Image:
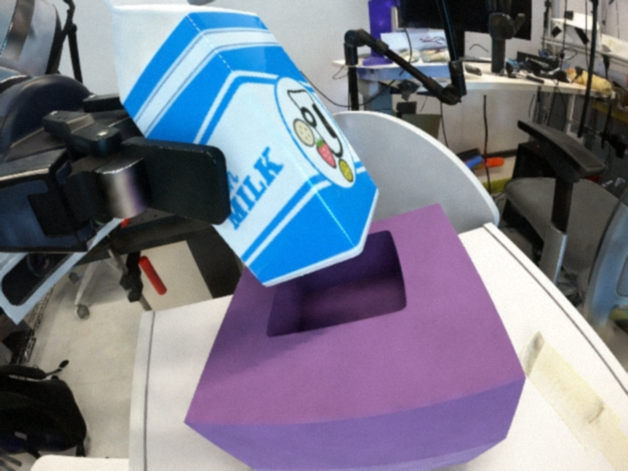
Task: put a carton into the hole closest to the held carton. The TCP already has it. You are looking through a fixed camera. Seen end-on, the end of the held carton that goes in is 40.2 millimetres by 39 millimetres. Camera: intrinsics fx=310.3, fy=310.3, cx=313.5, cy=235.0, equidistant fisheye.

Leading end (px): [325, 239]
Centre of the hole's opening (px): [334, 277]
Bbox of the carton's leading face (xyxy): [265, 192, 381, 290]
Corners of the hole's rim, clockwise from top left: [284, 257], [391, 227], [410, 308], [262, 338]
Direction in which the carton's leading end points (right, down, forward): [0.56, 0.76, 0.33]
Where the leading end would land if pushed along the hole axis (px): [336, 263]
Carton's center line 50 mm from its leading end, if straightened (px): [265, 100]
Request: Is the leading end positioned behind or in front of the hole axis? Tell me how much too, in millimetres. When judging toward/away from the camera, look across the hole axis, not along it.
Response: Behind, 7.5 mm
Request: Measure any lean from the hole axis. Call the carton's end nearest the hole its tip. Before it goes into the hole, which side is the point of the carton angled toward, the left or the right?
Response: It's angled toward the right.
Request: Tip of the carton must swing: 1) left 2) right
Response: 1
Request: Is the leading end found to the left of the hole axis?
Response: No
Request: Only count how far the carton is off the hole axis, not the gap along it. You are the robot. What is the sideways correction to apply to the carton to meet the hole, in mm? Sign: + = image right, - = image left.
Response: -2.5 mm
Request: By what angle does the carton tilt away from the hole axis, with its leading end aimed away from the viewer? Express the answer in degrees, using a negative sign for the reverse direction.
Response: -7
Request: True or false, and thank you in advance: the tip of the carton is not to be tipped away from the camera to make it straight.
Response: False
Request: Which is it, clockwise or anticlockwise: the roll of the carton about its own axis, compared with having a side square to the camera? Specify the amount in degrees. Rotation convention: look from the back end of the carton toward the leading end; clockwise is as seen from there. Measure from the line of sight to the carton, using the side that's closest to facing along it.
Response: Clockwise, 33°
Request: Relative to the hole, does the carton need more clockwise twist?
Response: No.
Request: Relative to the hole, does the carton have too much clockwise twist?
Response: Yes.
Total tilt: 14°
